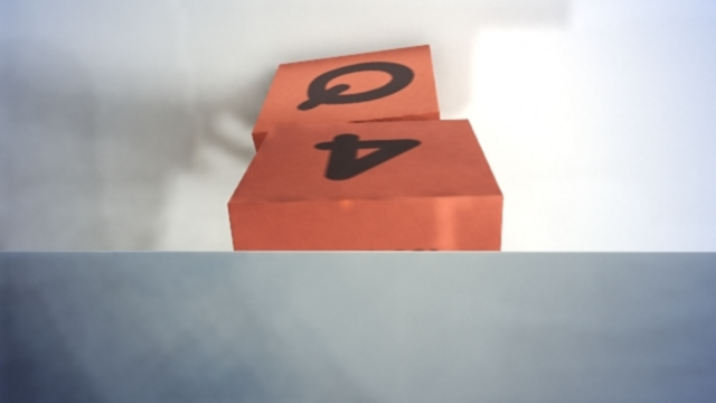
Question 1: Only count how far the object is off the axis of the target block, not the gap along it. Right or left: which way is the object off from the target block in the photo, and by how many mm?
Right, 4.2 mm
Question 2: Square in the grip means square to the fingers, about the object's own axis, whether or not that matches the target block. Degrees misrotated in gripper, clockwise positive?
-2°
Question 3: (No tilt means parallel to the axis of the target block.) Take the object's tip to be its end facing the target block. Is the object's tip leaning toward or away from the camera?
It's leaning away from the camera.
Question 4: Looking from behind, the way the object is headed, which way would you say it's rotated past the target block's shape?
Clockwise.
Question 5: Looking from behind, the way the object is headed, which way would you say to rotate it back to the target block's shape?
Counterclockwise.
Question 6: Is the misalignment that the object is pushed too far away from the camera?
No
